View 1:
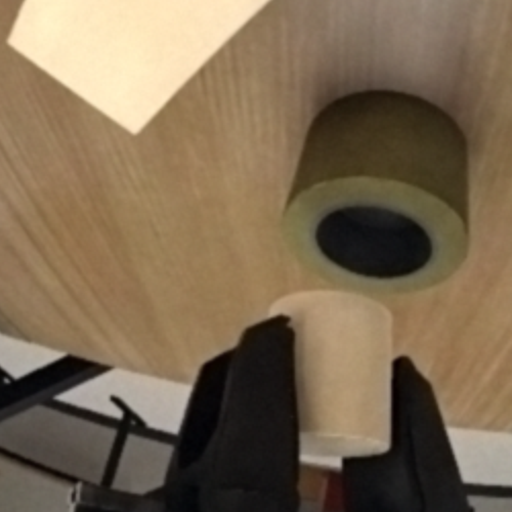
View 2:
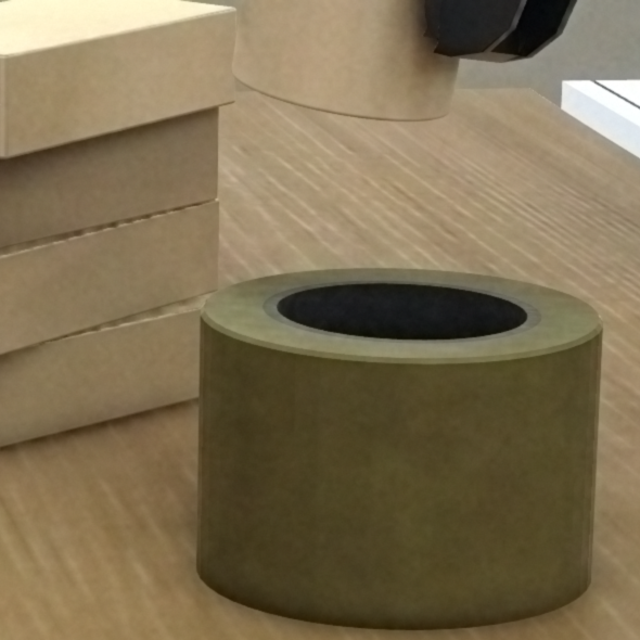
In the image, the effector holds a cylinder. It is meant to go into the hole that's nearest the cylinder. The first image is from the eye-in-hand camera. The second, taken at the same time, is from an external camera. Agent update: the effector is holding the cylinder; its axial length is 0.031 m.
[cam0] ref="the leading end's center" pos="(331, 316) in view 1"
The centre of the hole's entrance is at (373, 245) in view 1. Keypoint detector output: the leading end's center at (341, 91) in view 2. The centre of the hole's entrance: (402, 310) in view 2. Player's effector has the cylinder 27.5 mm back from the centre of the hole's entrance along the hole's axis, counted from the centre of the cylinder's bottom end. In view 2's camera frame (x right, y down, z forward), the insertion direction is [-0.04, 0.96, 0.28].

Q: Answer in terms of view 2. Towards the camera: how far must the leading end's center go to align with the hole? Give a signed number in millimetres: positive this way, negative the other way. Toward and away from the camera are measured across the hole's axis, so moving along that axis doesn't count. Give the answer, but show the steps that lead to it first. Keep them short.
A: View 2: leading end at (341, 91), hole at (402, 310)
View 1: leading end at (331, 316), hole at (373, 245)
Let g be the gap along the axis, d the offset away from view 2's camera, and s the offset to the right in view 2
s ≈ -8.7 mm
In view 2 it looks 28.0 mm out along the axis: 0.97 g + 0.23 d = 28.0
In view 1 it looks 18.0 mm out along the axis: 0.81 g - 0.57 d + 0.13 s = 18.0
Solving: g = 27.5 mm, d = 5.6 mm
Answer: 5.6
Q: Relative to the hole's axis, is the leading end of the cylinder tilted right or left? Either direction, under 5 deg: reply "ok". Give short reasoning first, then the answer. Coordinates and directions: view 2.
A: Leading end at (341, 91)
10 mm back along its center line: (353, 15)
If it were straight, that would be at (343, 14)
The difference has a component of 10.7 px right
At about 7.81 px/mm, that's 10.7 / 7.81 = 1.4 mm
Its tail end leans asin(1.4 / 10) = 8° that way, so its leading end points left
Answer: left
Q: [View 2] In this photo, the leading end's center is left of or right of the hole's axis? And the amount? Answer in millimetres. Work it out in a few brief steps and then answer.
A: Leading end at (341, 91), hole at (402, 310)
Gap along the axis ≈ 27.5 mm
Pushed straight in, it lands at (335, 299)
Its miss has a component of 66.7 px left
Scale that way ≈ 7.67 px/mm
Offset = 66.7 / 7.67 = 8.7 mm
Answer: left, 8.7 mm
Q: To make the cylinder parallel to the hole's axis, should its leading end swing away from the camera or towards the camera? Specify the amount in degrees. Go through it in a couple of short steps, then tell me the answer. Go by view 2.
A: Leading end at (341, 91)
10 mm back along its center line: (353, 15)
If it were straight, that would be at (343, 14)
The difference has a component of 0.5 px towards the camera
At about 1.17 px/mm, that's 0.5 / 1.17 = 0.4 mm
Its tail end leans asin(0.4 / 10) = 2° that way, so its leading end points away from the camera
Answer: towards, 2 deg
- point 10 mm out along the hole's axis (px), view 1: (368, 275)
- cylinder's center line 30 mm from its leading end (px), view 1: (324, 443)
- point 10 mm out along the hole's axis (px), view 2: (404, 235)
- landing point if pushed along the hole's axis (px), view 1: (348, 225)
